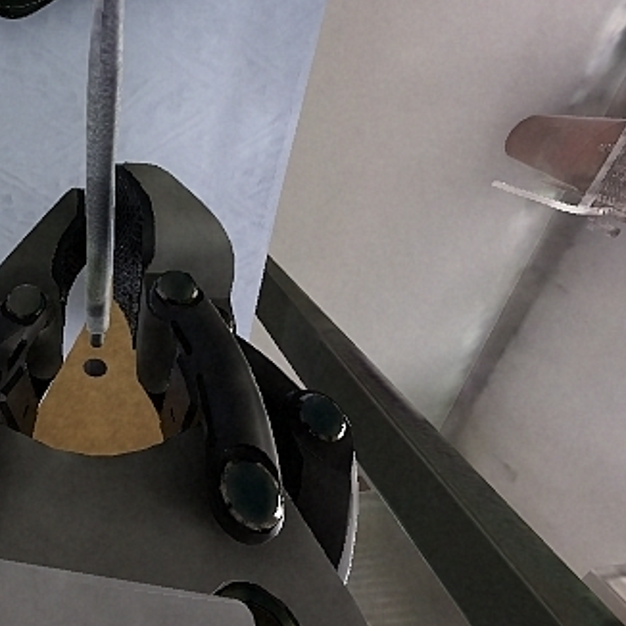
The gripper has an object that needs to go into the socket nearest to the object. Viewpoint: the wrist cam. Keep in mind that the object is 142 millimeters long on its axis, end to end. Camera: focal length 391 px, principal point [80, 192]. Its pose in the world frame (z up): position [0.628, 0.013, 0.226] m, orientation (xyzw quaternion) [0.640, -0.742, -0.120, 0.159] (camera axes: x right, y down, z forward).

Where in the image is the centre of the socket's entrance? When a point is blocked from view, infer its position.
[95, 367]
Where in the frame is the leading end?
[96, 341]
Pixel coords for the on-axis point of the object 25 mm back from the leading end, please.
[98, 300]
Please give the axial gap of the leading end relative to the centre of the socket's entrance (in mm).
18.6
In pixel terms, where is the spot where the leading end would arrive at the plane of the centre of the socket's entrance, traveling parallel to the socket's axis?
[94, 374]
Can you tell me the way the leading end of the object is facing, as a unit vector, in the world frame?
[-0.98, 0.12, -0.16]
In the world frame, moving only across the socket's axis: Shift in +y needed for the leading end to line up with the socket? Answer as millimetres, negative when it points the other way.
-0.9
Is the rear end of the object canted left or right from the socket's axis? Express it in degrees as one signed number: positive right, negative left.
-1.4
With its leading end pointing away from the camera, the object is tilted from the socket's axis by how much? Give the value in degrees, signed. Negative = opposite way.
9.4
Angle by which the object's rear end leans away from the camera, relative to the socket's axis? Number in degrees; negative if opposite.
-9.4
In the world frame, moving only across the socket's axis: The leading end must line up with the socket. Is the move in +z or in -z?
-z
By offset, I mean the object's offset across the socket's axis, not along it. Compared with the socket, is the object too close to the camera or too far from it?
Too close
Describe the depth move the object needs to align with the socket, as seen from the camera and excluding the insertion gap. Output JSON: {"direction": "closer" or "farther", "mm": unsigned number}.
{"direction": "farther", "mm": 3.8}
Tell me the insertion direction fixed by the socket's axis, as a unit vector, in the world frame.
[-0.99, 0.17, 0.00]
